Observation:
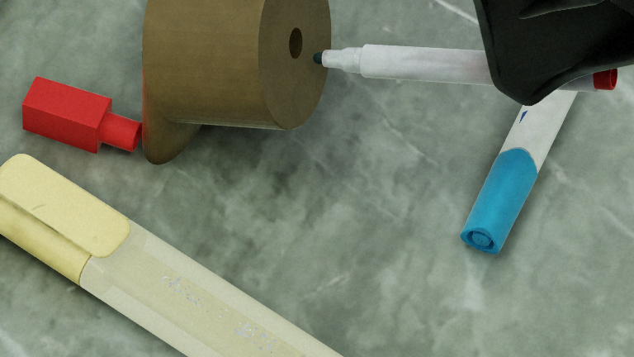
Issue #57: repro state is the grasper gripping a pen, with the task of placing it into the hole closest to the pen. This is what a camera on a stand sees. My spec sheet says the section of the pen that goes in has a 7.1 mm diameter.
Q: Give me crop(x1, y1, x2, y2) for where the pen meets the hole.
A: crop(240, 0, 410, 170)
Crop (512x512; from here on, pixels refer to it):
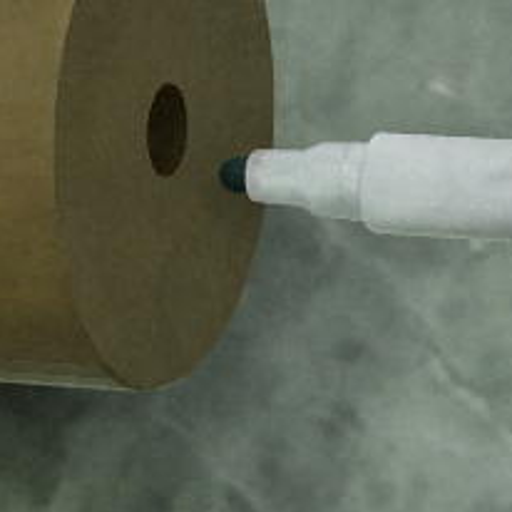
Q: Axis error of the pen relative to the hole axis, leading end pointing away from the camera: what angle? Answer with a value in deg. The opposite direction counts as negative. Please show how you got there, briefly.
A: Leading end at [220, 173]
20 mm back along its center line: [420, 185]
If it were straight, that would be at [418, 184]
The difference has a component of 2.4 px away from the camera
At about 4.29 px/mm, that's 2.4 / 4.29 = 0.6 mm
Its rear end leans asin(0.6 / 20) = 2° that way, so its leading end points towards the camera
Final answer: -2
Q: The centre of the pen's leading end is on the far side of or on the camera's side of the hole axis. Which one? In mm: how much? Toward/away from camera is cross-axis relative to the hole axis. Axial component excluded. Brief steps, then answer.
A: Leading end at [220, 173], hole at [167, 130]
Gap along the axis ≈ 5.9 mm
Pushed straight in, it lands at [162, 170]
Its miss has a component of 2.4 px towards the camera
Scale that way ≈ 4.57 px/mm
Offset = 2.4 / 4.57 = 0.5 mm
Final answer: 0.5 mm to the camera's side
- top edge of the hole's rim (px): [170, 82]
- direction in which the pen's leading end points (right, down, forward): [-0.92, -0.07, 0.39]
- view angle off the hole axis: 65 degrees
